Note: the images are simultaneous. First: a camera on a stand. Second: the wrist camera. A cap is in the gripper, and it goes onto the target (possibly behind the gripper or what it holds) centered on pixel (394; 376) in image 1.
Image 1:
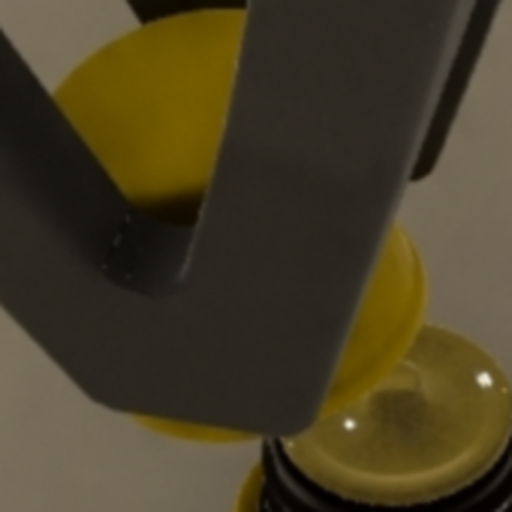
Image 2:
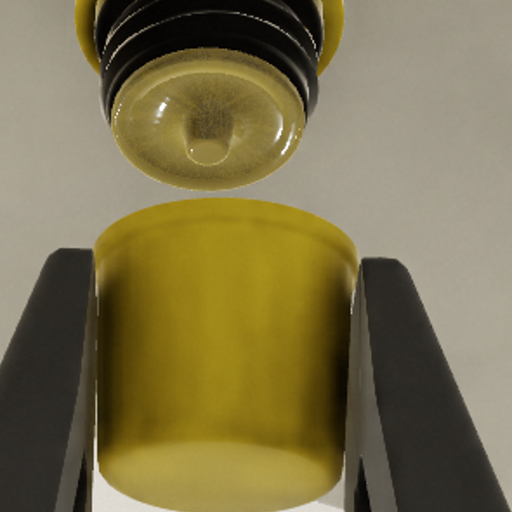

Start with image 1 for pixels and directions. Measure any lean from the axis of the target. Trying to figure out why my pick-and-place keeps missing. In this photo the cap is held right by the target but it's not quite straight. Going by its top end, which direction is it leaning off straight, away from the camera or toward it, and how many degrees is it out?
Away from the camera, 6°
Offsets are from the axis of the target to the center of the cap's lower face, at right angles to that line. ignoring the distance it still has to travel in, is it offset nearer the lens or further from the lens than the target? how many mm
further from the lens, 1.4 mm
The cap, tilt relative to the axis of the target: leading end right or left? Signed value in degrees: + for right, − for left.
+13
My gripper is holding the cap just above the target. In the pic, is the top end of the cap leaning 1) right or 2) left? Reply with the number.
2
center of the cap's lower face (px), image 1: [264, 324]
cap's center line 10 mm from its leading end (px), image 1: [220, 209]
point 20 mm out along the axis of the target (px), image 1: [386, 159]
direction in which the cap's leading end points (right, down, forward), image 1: [0.18, 0.70, 0.69]
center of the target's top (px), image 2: [207, 153]
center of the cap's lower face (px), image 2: [225, 259]
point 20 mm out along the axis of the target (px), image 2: [205, 352]
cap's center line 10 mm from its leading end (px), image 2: [222, 372]
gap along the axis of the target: 4.1 mm
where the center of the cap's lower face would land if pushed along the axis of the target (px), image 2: [225, 221]
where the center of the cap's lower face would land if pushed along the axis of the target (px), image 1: [267, 366]
